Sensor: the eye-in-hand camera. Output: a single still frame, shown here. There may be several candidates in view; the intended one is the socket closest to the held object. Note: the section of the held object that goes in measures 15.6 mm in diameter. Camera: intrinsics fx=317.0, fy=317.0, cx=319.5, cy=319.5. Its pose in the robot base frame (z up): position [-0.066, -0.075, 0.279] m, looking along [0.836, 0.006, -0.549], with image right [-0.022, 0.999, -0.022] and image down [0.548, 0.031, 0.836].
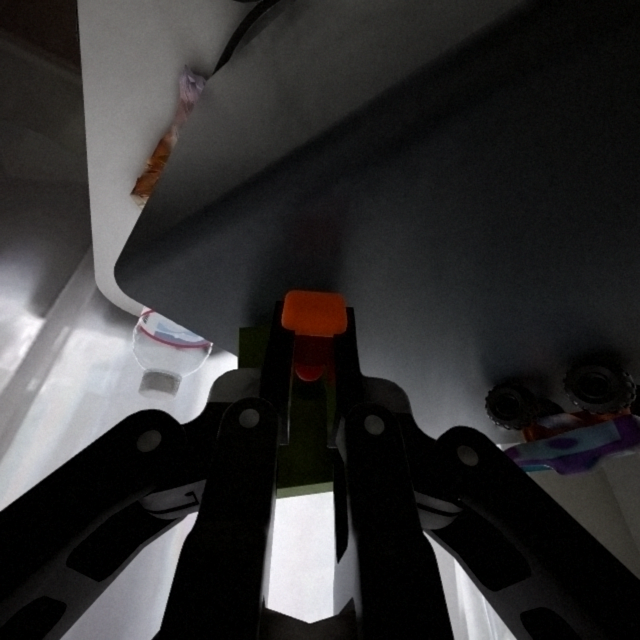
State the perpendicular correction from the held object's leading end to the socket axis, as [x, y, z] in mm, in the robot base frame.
[0.0, 0.4, -2.9]

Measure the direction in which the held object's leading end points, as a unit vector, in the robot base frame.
[0.93, -0.06, 0.37]

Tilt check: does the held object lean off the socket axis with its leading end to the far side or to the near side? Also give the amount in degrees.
22 degrees to the near side

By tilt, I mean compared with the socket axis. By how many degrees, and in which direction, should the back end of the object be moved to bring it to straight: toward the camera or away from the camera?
22°, toward the camera

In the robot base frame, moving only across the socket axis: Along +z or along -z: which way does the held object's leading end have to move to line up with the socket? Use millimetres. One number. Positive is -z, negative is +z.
3

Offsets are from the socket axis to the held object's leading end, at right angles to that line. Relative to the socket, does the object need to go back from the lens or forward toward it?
Back from the lens, 3 mm.

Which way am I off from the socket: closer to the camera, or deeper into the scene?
Closer to the camera.

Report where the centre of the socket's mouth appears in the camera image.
(309, 378)

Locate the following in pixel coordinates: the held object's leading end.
(308, 376)

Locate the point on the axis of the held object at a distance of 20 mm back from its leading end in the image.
(312, 331)

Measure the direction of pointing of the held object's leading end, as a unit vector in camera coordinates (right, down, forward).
[-0.09, 0.82, 0.57]

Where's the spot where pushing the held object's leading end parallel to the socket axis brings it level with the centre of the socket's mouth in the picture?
(307, 385)

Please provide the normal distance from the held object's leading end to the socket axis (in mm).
3

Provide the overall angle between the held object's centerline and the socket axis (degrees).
22
